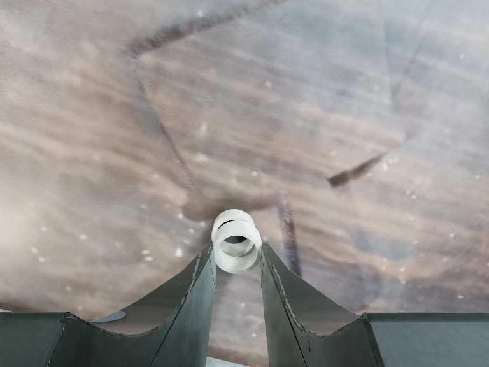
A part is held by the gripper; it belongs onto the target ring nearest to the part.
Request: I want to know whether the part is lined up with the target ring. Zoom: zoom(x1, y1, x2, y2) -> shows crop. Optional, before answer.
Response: zoom(200, 190, 300, 290)
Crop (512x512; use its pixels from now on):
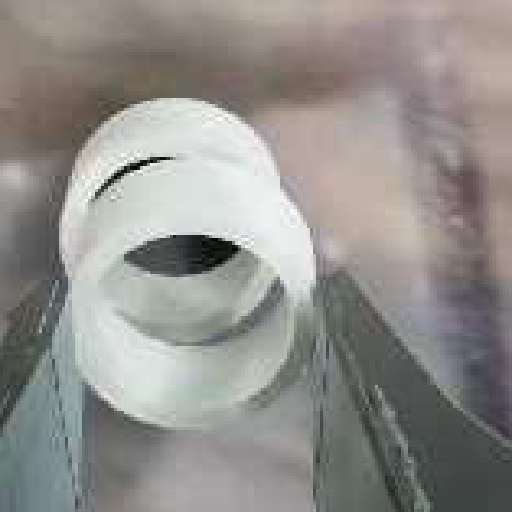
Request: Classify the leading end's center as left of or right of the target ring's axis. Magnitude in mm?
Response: 2.2 mm right
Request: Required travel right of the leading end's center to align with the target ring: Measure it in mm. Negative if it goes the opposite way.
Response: -2.2
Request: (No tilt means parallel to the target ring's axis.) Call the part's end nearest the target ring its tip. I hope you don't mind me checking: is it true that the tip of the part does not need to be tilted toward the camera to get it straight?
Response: Yes
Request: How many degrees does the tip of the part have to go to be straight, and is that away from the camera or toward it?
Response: 6°, away from the camera
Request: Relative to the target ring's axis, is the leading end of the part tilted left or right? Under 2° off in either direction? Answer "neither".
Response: neither
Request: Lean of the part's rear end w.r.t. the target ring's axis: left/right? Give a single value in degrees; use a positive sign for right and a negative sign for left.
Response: 1
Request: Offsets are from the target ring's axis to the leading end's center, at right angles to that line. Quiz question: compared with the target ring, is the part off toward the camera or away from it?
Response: Toward it
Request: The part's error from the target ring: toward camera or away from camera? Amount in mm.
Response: Toward camera, 2.3 mm.
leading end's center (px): (193, 263)
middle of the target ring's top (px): (171, 241)
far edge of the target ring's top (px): (162, 344)
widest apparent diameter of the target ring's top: 226 px
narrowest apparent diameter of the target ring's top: 208 px
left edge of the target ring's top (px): (57, 231)
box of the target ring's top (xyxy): [58, 134, 283, 343]
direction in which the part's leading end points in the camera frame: [0.01, -0.36, 0.93]
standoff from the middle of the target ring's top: 9.6 mm
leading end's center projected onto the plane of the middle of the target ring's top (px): (196, 220)
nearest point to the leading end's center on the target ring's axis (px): (166, 285)
